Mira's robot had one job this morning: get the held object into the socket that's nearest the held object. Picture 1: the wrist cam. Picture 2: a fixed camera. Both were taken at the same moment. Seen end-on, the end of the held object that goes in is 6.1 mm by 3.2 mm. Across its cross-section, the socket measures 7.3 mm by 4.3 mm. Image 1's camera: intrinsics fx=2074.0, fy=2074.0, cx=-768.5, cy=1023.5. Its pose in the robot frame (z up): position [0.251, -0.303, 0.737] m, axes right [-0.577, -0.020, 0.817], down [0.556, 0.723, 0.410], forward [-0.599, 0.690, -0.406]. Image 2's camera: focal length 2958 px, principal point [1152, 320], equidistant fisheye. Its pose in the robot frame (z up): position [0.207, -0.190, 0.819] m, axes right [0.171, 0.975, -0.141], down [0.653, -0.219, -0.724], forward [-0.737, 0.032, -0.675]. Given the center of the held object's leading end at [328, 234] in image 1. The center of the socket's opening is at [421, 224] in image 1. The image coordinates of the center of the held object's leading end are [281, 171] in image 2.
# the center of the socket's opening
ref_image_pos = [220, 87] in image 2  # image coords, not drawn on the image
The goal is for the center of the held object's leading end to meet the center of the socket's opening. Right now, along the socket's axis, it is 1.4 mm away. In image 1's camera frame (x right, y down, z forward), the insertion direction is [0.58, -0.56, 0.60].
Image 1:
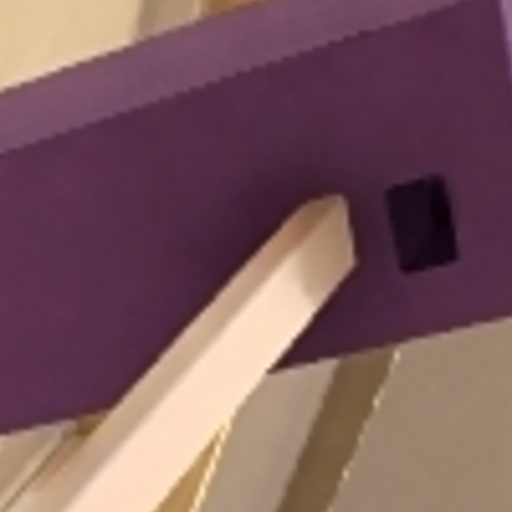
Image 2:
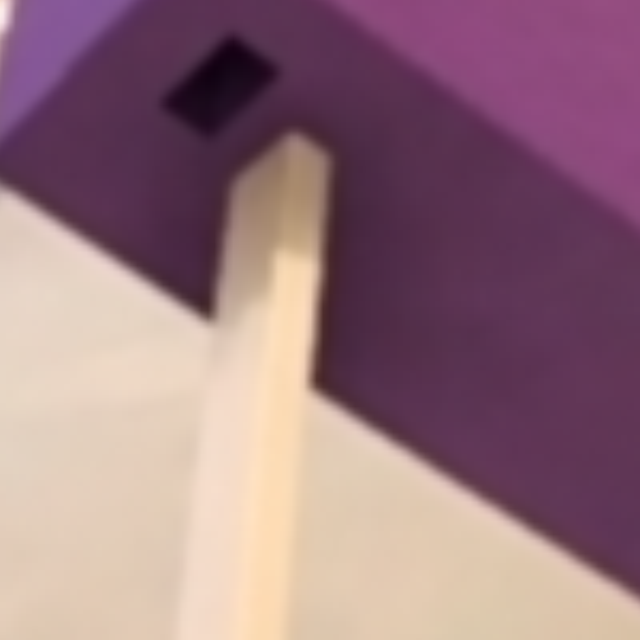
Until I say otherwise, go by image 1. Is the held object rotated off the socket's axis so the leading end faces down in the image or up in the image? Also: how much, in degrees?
1° down

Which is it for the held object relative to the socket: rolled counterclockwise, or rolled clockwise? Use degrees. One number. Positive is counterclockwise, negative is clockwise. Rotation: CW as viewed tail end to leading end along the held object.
-1

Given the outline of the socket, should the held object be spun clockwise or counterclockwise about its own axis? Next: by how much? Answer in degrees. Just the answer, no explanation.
1° counterclockwise

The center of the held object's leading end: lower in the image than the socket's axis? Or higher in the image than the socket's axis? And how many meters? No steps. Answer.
0.002 m lower

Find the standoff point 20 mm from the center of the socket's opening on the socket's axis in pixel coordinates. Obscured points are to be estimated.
[359, 312]

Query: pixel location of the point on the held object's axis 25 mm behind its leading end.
[242, 340]

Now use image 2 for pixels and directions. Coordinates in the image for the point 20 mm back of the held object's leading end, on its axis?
[258, 392]

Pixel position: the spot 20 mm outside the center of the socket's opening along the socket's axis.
[194, 302]

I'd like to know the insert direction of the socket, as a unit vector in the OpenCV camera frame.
[-0.17, -0.65, 0.74]

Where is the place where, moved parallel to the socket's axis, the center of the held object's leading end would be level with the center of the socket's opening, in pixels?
[282, 157]

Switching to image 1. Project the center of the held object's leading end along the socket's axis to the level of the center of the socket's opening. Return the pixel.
[332, 229]

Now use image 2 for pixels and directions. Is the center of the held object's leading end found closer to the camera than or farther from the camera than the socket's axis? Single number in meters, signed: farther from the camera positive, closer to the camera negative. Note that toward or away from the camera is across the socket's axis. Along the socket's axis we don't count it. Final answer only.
0.005

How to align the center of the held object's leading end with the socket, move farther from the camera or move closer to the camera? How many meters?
0.005 m closer
